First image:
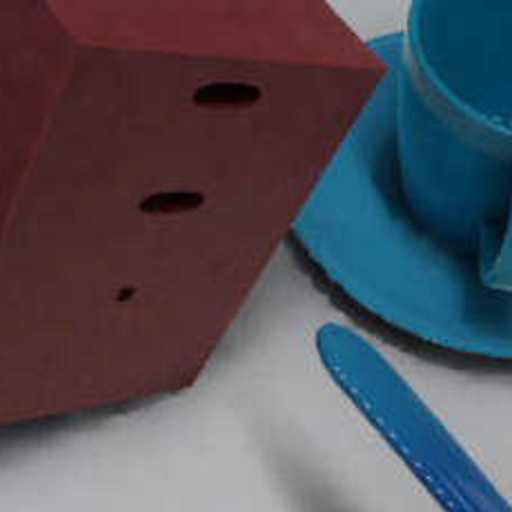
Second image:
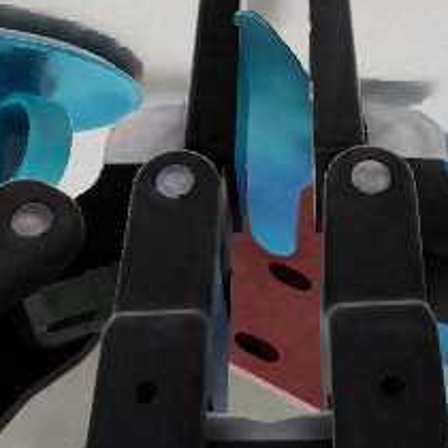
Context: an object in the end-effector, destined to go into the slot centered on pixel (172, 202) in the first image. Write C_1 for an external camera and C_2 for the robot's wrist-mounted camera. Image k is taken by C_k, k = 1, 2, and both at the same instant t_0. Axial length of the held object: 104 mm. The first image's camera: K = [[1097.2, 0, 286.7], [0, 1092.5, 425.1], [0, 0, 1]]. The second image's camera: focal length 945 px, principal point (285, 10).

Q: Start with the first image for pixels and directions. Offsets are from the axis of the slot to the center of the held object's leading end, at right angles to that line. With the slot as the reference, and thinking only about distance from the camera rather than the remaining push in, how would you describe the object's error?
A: Further from the camera than the target

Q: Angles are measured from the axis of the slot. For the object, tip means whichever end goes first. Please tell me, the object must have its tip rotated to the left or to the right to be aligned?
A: To the right.

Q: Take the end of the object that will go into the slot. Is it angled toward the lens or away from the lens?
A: Toward the lens

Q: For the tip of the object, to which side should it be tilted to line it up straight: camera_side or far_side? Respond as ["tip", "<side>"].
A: ["tip", "far_side"]

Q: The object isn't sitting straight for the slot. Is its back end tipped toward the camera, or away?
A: Away

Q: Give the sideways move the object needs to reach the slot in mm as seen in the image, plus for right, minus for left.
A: -6.6 mm
